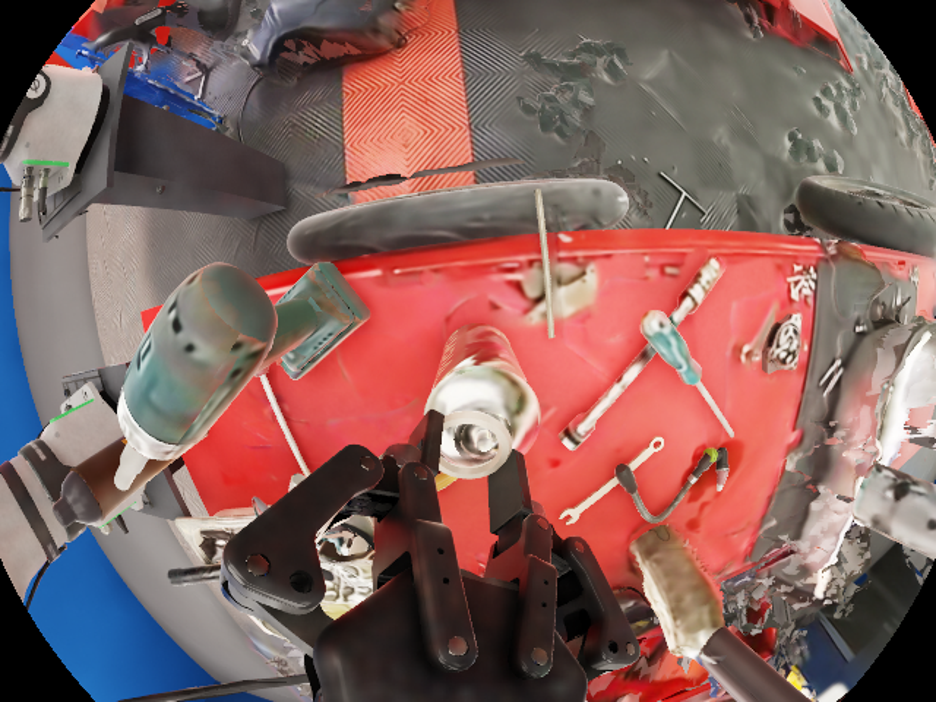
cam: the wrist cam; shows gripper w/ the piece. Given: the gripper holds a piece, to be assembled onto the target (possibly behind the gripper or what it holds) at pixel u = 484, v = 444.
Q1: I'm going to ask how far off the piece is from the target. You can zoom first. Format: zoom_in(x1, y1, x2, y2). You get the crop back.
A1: zoom_in(390, 360, 540, 510)
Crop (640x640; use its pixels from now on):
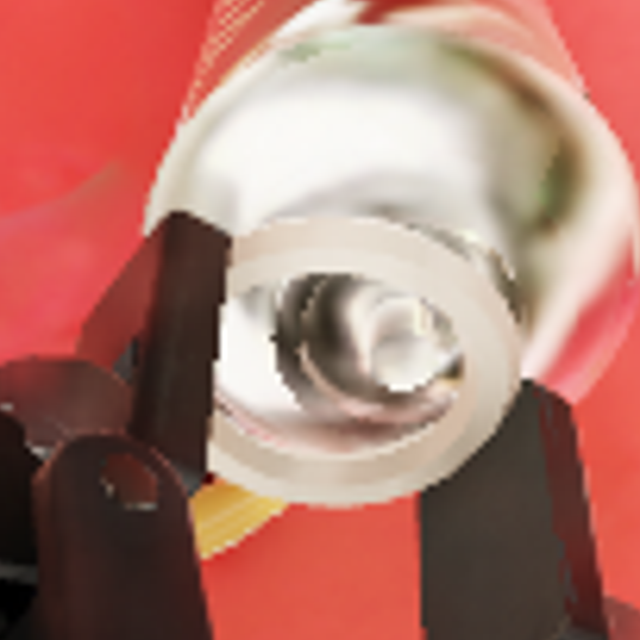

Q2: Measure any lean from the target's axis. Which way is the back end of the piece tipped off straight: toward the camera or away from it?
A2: The back end is tipped away from the camera.

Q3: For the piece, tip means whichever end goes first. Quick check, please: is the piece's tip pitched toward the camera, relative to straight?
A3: Yes

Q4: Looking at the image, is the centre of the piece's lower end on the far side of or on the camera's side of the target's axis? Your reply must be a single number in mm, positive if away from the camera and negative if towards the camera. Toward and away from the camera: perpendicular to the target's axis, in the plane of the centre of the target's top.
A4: -5

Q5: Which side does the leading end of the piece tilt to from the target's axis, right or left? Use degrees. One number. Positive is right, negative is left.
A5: 1.3

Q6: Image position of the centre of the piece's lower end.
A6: (331,353)

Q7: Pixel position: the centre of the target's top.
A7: (402,361)

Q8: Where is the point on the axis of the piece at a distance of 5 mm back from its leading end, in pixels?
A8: (330,383)

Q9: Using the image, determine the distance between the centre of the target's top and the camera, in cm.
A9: 17.4 cm

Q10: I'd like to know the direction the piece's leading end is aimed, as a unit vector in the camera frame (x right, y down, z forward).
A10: [0.02, -0.45, 0.89]

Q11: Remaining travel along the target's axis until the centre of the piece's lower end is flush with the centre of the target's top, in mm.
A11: 6 mm

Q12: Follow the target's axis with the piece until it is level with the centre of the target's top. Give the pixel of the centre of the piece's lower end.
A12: (331,328)
